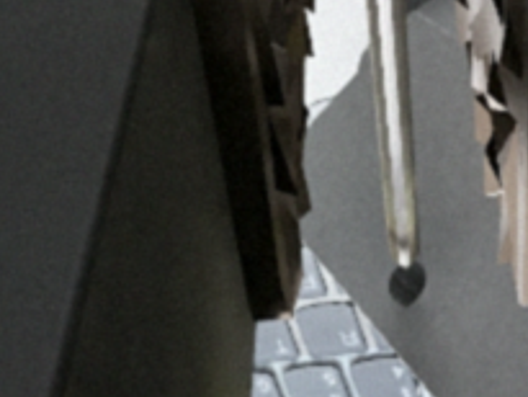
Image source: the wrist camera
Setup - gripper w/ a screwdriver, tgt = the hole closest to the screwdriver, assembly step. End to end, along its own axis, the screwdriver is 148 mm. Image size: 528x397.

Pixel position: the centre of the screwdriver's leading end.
[406, 269]
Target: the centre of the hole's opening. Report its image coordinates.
[407, 283]
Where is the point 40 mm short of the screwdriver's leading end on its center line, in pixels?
[391, 74]
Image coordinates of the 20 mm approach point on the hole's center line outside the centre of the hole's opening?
[327, 209]
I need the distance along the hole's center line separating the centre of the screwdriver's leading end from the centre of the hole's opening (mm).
0.2 mm
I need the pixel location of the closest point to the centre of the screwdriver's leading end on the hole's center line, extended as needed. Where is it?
[406, 282]
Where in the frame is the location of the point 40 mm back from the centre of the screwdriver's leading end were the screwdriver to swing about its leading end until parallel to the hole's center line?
[235, 107]
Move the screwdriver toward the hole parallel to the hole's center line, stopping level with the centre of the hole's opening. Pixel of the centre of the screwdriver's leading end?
[406, 269]
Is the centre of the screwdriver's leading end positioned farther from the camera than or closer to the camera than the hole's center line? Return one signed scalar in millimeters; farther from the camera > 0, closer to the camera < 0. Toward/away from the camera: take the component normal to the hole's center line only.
1.4
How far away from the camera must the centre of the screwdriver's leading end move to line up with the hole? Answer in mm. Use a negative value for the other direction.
-1.4
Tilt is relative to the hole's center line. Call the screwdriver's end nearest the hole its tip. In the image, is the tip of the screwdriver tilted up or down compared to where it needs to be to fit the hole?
down
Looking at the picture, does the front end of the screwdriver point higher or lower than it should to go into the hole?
lower
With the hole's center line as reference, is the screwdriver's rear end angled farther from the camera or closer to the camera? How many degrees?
Closer, 18 degrees
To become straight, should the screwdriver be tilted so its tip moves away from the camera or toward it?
It should be tilted so its tip moves toward the camera.
